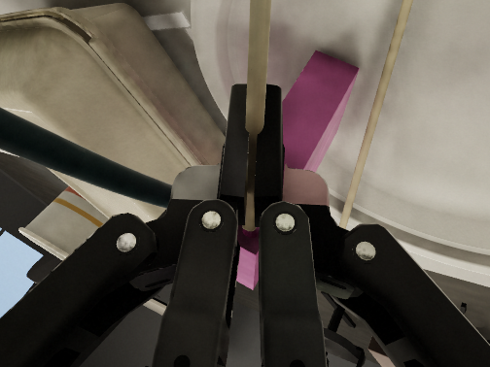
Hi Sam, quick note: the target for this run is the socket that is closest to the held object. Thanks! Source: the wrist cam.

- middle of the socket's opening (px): [251, 229]
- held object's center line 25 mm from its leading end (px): [252, 171]
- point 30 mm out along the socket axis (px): [253, 192]
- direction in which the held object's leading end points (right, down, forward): [-0.05, 0.78, 0.62]
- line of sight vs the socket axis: 19°
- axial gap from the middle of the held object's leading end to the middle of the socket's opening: 1.3 mm
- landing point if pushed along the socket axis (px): [249, 227]
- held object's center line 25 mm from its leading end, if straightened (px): [250, 196]

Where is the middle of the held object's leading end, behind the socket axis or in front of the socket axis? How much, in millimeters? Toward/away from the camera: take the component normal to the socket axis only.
behind, 0.6 mm

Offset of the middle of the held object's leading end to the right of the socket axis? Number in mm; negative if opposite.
-0.6

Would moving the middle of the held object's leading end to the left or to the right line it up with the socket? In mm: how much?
right, 0.6 mm

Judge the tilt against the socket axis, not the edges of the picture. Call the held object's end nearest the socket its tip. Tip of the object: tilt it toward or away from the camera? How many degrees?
Away, 20°

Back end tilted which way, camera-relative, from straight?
Away from the camera.
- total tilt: 20°
